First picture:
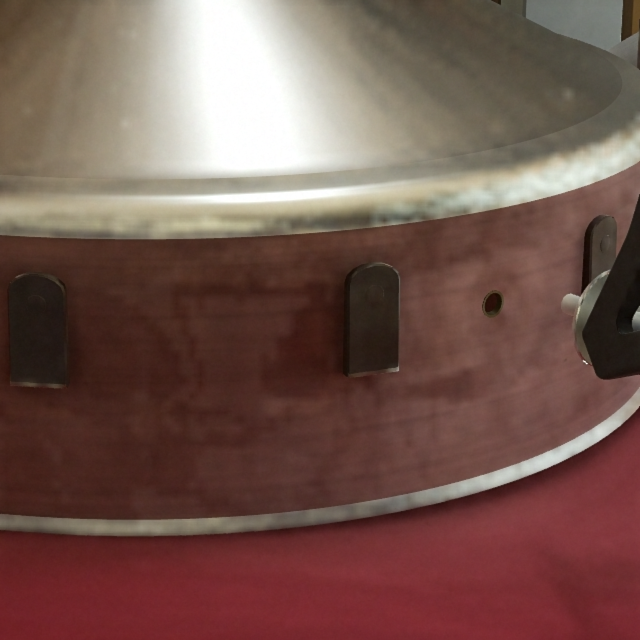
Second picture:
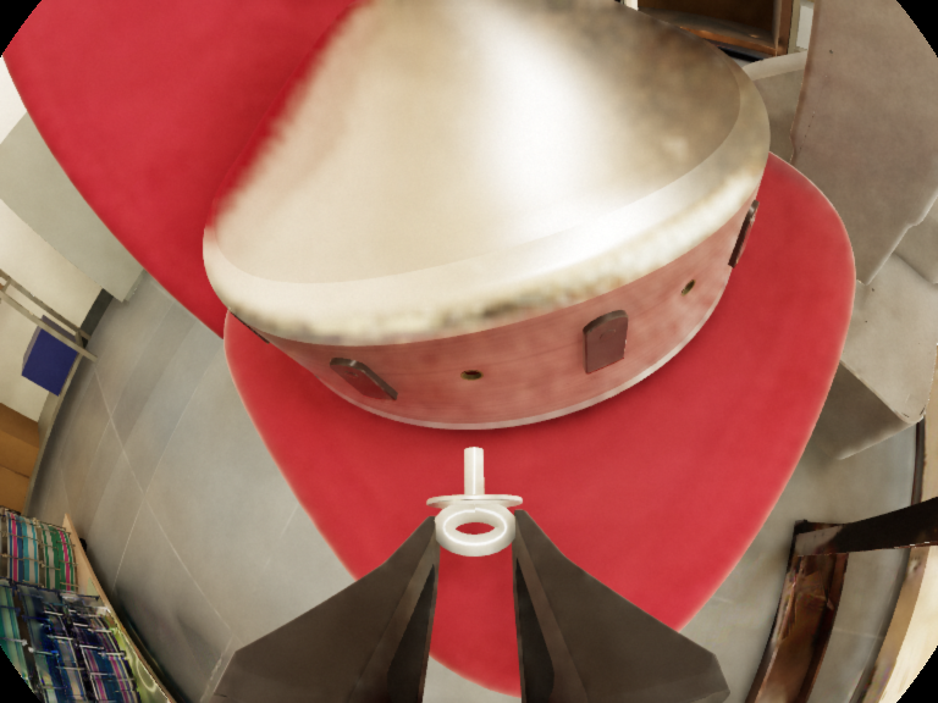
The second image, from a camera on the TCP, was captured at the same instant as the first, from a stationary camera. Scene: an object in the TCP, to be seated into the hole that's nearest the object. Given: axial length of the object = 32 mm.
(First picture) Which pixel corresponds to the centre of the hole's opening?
(493, 304)
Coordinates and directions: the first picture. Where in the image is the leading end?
(568, 303)
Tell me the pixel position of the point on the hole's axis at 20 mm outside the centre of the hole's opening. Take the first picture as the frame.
(542, 322)
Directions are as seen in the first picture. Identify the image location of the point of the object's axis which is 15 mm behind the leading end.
(607, 317)
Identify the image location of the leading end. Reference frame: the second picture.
(473, 449)
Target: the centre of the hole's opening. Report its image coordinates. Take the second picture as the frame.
(472, 375)
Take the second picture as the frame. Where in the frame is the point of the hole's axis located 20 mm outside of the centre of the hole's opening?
(473, 432)
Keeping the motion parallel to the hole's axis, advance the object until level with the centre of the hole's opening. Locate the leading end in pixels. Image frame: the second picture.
(471, 366)
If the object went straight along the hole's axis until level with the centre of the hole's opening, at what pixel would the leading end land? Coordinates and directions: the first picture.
(499, 278)
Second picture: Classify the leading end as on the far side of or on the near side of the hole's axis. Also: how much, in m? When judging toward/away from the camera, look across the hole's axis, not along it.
0.008 m to the near side
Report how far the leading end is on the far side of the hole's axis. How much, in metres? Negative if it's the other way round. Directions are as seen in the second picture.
-0.008
